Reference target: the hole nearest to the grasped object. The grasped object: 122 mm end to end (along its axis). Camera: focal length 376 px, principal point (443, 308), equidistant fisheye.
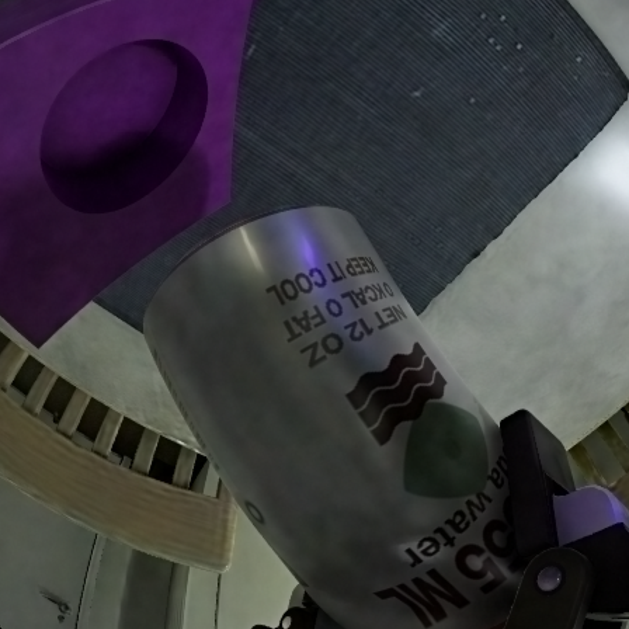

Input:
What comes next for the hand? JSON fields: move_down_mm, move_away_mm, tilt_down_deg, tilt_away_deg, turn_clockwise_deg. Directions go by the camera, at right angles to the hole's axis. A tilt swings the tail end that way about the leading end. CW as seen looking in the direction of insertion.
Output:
{"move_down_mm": 0.8, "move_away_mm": -0.7, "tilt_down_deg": -13, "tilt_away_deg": 2, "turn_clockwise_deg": 0}

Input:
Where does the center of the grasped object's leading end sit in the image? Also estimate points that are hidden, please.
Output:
(243, 269)

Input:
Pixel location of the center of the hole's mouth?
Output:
(127, 133)

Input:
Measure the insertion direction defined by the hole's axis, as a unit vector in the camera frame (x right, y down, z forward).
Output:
[-0.74, -0.68, -0.04]

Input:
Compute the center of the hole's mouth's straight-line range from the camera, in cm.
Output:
15.5 cm

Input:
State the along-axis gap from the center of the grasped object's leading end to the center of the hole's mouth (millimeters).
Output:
76 mm

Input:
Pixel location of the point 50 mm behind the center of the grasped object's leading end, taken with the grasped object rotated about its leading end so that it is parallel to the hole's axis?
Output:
(374, 397)

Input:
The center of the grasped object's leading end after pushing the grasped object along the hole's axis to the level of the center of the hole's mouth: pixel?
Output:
(130, 132)
